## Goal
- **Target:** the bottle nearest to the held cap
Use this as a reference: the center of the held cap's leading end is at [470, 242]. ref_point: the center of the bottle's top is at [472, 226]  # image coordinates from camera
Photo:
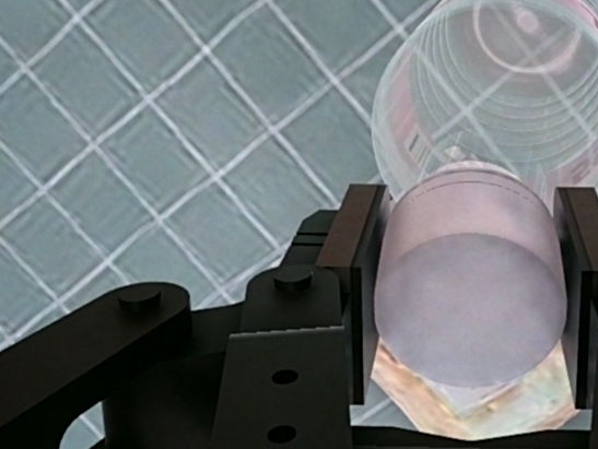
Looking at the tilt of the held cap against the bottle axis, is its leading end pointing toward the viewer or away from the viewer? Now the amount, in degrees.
6° toward
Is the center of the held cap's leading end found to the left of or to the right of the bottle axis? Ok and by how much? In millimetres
0 mm
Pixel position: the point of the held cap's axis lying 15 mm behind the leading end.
[470, 292]
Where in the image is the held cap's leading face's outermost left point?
[386, 226]
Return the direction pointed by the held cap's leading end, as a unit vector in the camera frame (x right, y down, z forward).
[0.02, -0.41, 0.91]
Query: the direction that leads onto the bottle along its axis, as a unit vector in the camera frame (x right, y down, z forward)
[0.13, -0.27, 0.95]
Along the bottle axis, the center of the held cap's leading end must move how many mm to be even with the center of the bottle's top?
7 mm
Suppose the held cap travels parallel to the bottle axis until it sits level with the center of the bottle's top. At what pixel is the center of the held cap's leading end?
[474, 226]
